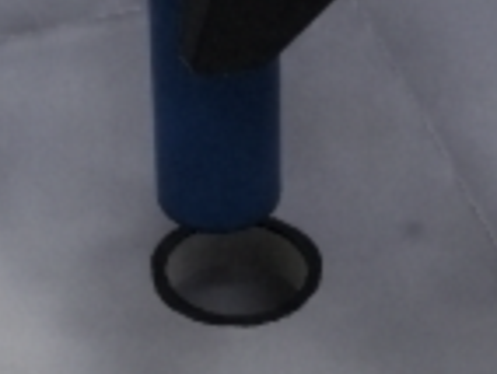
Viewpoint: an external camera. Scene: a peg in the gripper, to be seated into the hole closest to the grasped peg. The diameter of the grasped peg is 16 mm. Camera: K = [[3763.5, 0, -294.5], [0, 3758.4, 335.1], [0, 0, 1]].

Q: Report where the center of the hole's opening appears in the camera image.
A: [236, 267]

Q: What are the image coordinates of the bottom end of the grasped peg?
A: [218, 192]

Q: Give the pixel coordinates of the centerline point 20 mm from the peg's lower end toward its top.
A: [215, 78]

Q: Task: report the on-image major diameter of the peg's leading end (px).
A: 125 px

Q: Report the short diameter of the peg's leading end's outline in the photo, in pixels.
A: 87 px

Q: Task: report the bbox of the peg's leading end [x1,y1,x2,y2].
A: [156, 149, 281, 236]

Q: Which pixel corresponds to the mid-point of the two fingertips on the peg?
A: [197, 23]

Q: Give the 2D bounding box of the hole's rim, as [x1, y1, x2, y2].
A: [165, 220, 307, 315]

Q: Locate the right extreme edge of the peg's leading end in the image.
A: [281, 192]

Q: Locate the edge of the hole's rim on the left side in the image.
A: [165, 266]

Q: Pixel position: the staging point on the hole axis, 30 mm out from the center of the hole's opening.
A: [240, 90]

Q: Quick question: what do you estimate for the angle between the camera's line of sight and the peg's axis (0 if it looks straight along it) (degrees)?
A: 45°

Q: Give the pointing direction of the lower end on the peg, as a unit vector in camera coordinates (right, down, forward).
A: [0.12, 0.68, 0.72]

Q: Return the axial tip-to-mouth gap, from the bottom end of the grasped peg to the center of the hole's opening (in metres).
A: 0.0102 m

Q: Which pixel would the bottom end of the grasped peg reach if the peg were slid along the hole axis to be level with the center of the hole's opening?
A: [217, 251]

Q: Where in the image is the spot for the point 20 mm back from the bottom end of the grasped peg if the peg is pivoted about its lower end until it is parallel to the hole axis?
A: [221, 73]

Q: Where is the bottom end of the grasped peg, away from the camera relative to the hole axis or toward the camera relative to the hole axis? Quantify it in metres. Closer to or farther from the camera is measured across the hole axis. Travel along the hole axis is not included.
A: Away, 0.0030 m

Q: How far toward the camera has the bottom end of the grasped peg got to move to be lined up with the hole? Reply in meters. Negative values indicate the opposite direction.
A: 0.0030

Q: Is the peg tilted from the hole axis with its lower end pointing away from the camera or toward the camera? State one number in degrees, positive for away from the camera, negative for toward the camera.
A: 3

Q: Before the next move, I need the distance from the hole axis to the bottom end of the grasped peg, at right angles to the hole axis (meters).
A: 0.0039 m
